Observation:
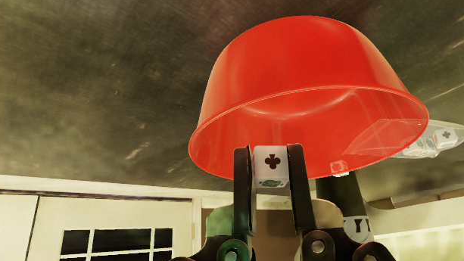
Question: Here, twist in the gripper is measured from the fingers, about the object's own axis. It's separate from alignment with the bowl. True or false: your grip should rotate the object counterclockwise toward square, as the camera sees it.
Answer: True
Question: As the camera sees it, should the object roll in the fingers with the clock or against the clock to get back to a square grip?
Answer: against the clock
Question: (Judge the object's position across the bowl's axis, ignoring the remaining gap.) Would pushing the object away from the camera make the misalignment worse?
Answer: No
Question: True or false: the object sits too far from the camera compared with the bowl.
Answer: False
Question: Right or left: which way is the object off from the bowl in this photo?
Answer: It's off to the left.
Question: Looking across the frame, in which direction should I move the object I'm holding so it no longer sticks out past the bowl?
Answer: To the right.
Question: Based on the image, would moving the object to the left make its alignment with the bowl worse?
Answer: Yes
